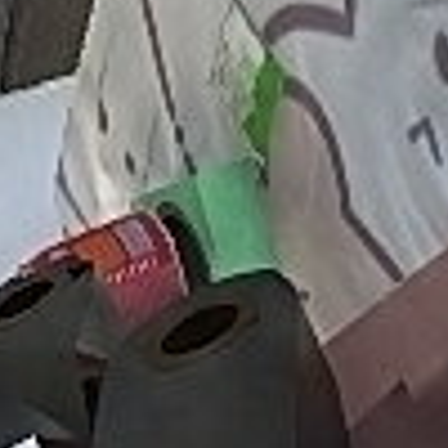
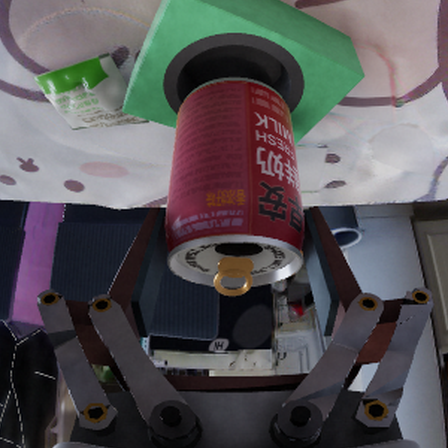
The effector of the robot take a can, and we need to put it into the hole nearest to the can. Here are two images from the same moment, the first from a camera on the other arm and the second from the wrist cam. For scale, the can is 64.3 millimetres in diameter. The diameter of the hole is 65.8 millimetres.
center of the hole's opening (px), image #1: (184, 272)
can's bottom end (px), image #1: (160, 264)
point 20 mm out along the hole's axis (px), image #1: (157, 284)
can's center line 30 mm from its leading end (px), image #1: (119, 283)
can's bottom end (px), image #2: (234, 118)
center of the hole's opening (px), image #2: (233, 90)
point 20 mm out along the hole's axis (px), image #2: (234, 116)
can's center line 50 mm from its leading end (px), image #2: (234, 193)
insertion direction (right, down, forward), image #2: [-0.01, -0.80, 0.60]
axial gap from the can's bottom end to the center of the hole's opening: 13 mm
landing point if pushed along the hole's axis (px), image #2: (233, 102)
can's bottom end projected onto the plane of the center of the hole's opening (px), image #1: (177, 257)
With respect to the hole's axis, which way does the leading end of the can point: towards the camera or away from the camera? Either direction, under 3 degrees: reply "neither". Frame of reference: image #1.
neither
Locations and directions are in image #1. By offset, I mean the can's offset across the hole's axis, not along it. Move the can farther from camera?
No
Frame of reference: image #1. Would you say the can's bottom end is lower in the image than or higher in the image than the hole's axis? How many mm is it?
higher, 9 mm
